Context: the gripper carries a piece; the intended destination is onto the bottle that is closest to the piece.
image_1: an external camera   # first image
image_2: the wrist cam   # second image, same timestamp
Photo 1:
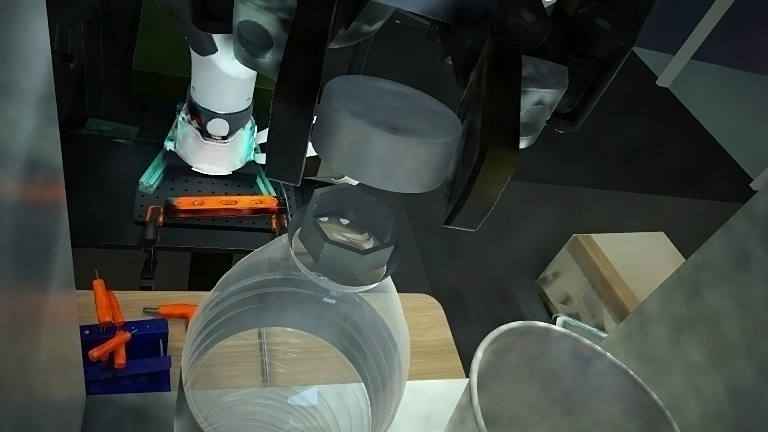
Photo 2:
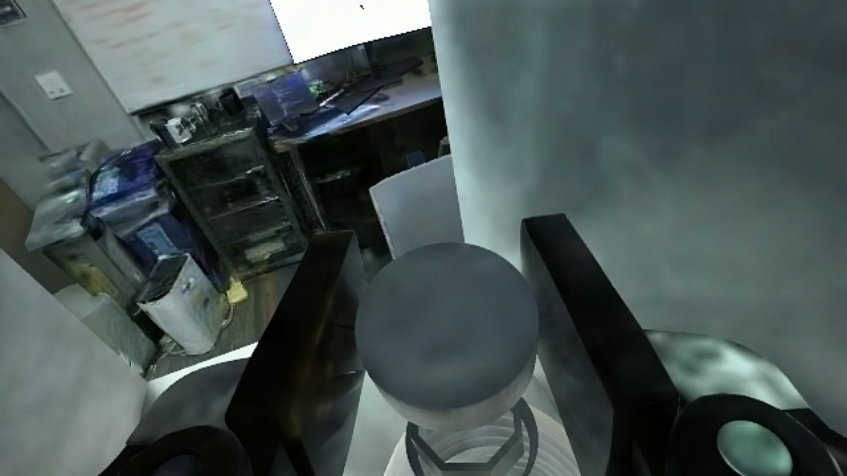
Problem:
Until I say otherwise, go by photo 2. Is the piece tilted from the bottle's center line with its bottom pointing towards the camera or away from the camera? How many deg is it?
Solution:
12° away
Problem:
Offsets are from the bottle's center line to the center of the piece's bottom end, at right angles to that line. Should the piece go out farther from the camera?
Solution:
No
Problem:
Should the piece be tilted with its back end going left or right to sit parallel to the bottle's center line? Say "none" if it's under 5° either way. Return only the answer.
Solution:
none
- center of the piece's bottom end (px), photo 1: [378, 156]
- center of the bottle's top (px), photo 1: [354, 216]
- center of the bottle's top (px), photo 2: [465, 414]
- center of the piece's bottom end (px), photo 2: [451, 345]
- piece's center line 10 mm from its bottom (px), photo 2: [444, 317]
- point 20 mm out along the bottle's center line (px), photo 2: [450, 354]
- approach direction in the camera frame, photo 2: [0.18, 0.75, 0.64]
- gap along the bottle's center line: 19.7 mm
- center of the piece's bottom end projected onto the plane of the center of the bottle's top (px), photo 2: [465, 404]
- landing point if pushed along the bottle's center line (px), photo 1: [352, 222]
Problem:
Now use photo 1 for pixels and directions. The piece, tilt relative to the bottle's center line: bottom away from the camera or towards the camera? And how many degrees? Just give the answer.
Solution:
11° towards
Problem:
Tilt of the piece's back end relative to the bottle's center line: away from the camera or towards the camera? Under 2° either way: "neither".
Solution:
away
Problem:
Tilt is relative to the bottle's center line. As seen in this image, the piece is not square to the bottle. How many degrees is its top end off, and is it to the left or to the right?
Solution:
3 degrees, to the left
